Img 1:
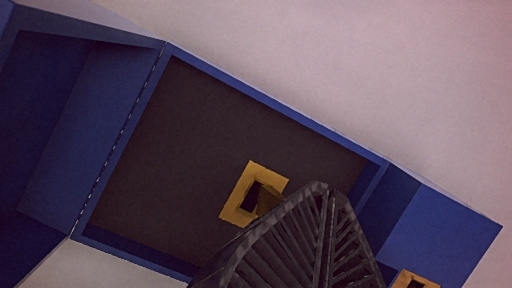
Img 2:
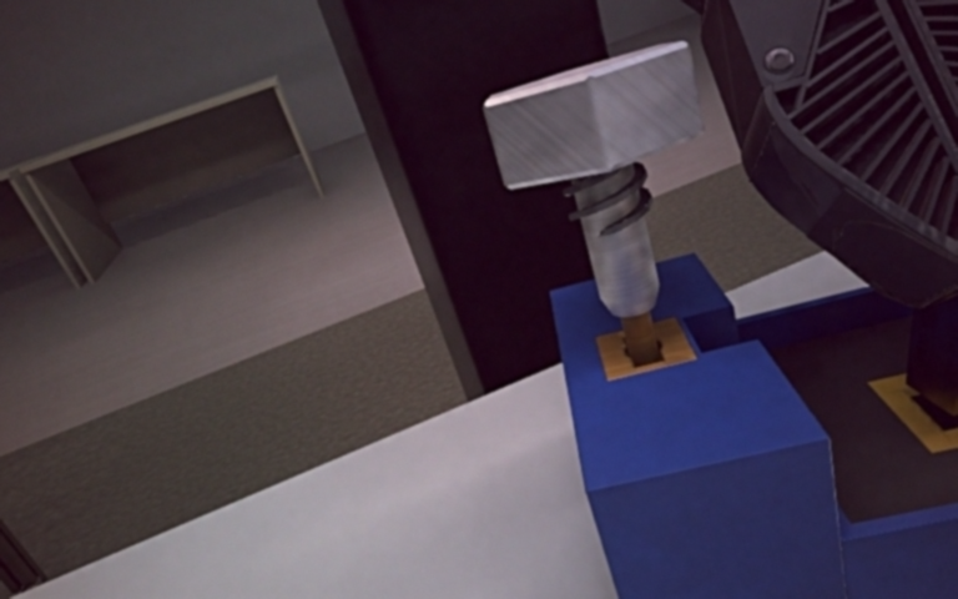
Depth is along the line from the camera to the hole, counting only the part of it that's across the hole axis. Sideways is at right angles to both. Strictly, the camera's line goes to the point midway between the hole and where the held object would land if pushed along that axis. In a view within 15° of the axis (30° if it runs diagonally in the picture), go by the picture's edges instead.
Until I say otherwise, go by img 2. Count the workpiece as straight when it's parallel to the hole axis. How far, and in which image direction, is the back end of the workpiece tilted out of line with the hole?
4° to the right
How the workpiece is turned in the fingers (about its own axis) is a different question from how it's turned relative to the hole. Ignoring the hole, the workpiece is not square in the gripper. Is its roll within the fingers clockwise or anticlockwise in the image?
Anticlockwise
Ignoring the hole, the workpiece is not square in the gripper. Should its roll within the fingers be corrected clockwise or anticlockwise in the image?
Clockwise
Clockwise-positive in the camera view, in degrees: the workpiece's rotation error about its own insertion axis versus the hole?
-18°
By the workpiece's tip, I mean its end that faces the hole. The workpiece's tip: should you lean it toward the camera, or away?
toward
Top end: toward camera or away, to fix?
away
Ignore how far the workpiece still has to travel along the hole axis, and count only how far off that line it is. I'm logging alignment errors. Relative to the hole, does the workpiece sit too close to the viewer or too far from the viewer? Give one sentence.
It sits too close to the viewer.
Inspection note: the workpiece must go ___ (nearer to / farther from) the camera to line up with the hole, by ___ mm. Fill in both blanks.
Farther from, 3.1 mm
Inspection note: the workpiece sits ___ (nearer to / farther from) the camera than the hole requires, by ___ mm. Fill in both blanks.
Nearer to, 3.1 mm
